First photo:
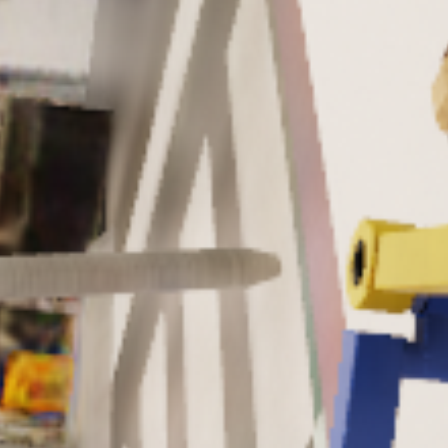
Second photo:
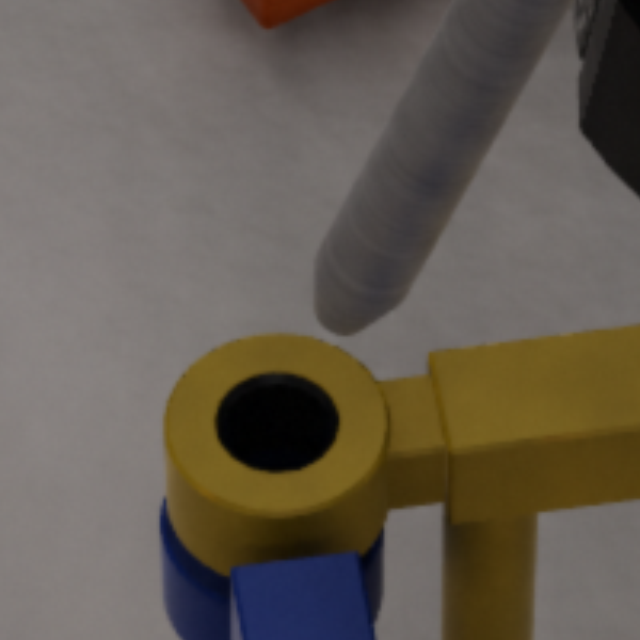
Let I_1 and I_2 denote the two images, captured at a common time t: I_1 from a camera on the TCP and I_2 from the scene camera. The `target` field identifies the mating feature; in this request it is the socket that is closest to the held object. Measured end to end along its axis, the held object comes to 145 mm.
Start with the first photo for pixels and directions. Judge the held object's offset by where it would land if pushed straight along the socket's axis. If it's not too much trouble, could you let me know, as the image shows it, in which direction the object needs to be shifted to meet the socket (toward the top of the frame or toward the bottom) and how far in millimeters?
Toward the top of the frame, 1.9 mm
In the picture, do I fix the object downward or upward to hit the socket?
Fix it upward in the picture.
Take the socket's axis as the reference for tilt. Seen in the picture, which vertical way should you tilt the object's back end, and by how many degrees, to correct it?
Up, 8°
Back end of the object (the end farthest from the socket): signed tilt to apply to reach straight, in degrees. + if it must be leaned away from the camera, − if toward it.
15°
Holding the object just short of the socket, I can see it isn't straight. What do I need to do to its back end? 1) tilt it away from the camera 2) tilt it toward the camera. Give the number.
1
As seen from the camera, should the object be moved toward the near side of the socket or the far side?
far
